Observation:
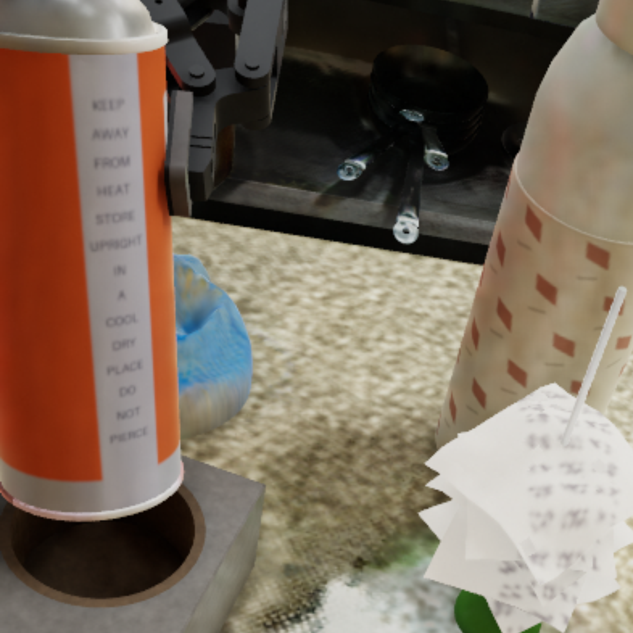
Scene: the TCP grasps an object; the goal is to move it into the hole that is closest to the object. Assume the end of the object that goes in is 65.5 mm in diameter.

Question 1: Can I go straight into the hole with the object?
Not yet. Tilt the object's tail end 2.8° right and 19.2° towards the camera, pivoting on its leading end. Move the object 3.7 mm right and 11.7 mm towards the camera. Then guide it straight in.
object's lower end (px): [93, 477]
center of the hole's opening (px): [104, 528]
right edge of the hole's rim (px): [194, 525]
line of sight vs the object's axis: 60.9°
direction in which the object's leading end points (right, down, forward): [-0.11, 0.86, 0.50]
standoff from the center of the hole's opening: 16.2 mm
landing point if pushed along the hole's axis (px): [94, 505]
